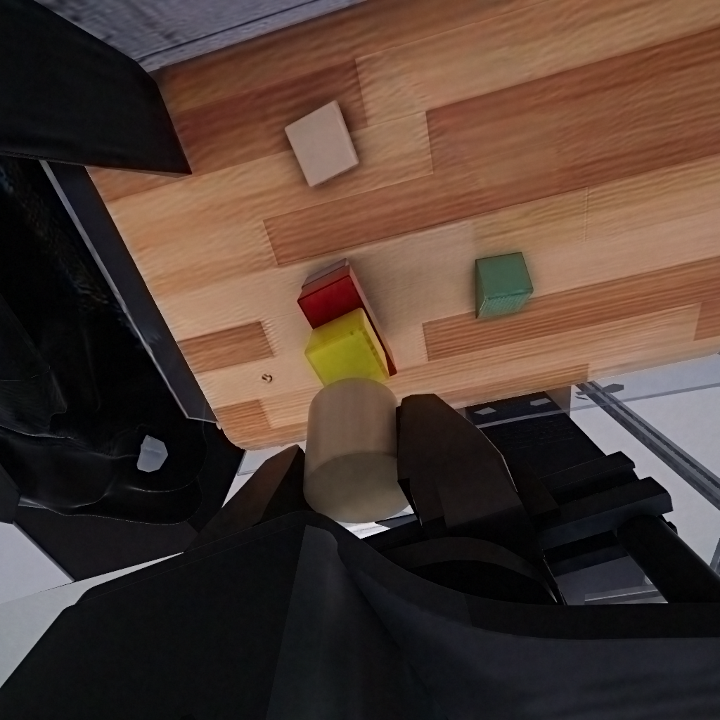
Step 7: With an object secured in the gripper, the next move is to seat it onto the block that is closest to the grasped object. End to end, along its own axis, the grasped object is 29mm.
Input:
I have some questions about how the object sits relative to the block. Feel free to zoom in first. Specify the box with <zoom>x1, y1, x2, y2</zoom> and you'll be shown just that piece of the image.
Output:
<zoom>240, 290, 510, 560</zoom>
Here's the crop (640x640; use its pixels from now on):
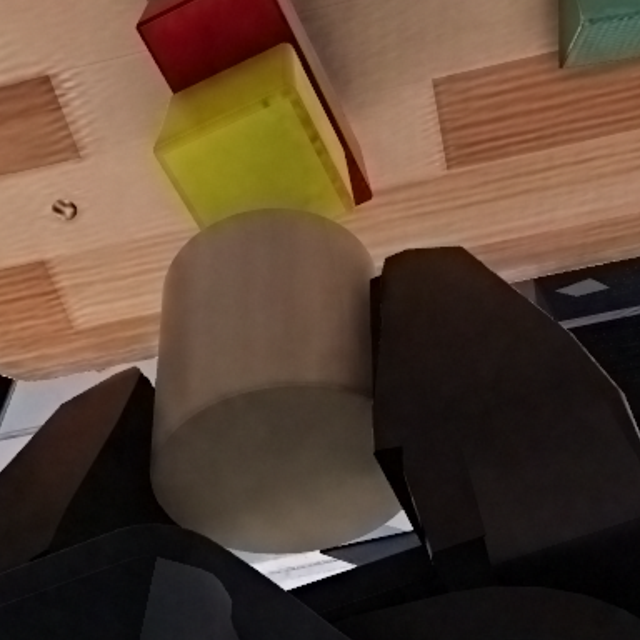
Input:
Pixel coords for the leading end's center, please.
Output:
(271, 293)
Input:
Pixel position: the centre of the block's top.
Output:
(255, 184)
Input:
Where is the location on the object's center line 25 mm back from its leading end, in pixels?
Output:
(286, 447)
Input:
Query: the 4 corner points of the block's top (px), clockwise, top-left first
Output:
(148, 153), (289, 87), (356, 215), (224, 272)
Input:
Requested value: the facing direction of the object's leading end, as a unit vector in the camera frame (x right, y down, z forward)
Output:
[-0.08, -0.54, 0.84]
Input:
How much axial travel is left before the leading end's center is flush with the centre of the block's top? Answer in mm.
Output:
42.1 mm
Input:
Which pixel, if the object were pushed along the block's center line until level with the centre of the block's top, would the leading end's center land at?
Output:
(272, 158)
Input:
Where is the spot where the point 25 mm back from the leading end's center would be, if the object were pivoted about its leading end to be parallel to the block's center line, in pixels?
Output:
(270, 430)
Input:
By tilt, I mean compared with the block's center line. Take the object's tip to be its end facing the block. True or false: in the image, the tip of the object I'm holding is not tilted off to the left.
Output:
False
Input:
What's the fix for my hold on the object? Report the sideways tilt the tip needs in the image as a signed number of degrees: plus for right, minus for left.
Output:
4.3°
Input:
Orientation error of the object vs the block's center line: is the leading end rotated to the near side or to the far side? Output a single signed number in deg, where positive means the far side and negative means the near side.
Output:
-6.1
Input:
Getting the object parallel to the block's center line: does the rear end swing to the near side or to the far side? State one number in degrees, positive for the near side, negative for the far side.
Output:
6.1
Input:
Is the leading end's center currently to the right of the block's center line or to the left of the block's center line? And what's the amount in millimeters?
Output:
Right, 3.0 mm
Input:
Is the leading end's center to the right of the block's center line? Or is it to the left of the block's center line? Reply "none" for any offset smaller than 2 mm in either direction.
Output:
Right
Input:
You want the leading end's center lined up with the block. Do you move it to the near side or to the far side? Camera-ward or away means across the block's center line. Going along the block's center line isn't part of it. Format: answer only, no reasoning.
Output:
Far side
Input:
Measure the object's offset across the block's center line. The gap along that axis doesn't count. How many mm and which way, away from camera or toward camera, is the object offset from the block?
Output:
5.6 mm toward the camera.
